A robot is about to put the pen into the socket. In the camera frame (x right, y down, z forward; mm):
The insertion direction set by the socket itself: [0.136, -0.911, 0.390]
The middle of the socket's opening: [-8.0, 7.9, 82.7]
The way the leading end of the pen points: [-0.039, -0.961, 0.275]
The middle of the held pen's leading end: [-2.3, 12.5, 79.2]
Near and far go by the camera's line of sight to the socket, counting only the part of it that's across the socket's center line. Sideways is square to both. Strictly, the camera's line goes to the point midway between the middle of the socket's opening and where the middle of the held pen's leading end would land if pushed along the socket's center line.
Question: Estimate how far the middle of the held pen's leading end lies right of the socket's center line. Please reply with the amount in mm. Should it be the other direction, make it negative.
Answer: 6.3
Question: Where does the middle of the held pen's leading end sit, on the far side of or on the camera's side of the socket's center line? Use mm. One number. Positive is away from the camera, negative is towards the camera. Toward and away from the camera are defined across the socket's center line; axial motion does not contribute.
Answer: -2.1
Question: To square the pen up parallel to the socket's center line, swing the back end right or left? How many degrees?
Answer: 10.7° left
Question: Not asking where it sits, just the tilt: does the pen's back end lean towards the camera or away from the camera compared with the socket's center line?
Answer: Away
